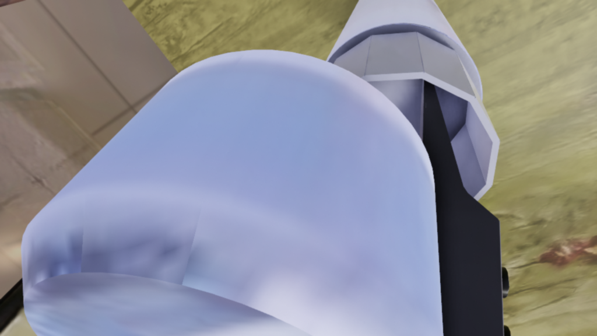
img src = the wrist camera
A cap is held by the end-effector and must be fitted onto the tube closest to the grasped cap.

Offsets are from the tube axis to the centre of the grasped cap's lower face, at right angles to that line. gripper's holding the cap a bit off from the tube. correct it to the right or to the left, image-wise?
to the right

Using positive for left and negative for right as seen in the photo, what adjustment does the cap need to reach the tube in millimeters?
-21.4 mm

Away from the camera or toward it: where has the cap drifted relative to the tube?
Toward it

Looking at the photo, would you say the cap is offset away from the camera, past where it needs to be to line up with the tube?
No

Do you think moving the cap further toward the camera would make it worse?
Yes

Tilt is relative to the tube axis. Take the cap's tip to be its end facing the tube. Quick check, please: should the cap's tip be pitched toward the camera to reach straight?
No

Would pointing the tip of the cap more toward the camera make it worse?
Yes

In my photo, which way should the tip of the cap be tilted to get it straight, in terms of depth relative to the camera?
Away from the camera
